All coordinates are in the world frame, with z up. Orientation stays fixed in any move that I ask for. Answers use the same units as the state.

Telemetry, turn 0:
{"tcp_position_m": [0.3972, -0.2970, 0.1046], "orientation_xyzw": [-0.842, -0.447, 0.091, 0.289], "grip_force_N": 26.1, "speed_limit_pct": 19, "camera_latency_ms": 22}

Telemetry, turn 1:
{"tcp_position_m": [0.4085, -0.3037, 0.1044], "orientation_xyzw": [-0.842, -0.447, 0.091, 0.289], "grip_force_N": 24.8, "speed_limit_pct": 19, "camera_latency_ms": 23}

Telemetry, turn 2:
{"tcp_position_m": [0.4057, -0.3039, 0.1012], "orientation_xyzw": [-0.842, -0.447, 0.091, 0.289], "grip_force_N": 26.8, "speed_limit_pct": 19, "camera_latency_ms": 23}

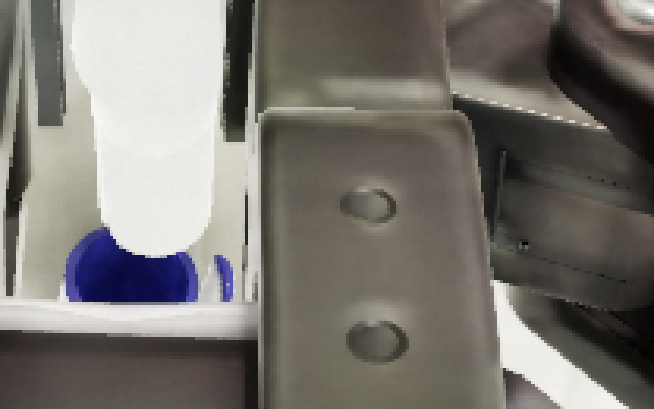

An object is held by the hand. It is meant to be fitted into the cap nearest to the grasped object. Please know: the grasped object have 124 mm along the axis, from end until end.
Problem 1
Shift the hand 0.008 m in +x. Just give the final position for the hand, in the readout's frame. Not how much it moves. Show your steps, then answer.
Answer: Now at [0.4057, -0.3039, 0.1012]
Move by [0.0080, 0.0000, 0.0000]
x: 0.4057 + 0.0080 = 0.4137
y: -0.3039 + 0.0000 = -0.3039
z: 0.1012 + 0.0000 = 0.1012
=> [0.4137, -0.3039, 0.1012]
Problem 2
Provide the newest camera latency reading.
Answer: 23 ms
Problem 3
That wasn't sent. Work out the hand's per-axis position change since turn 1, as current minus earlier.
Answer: [-0.0028, -0.0002, -0.0032]
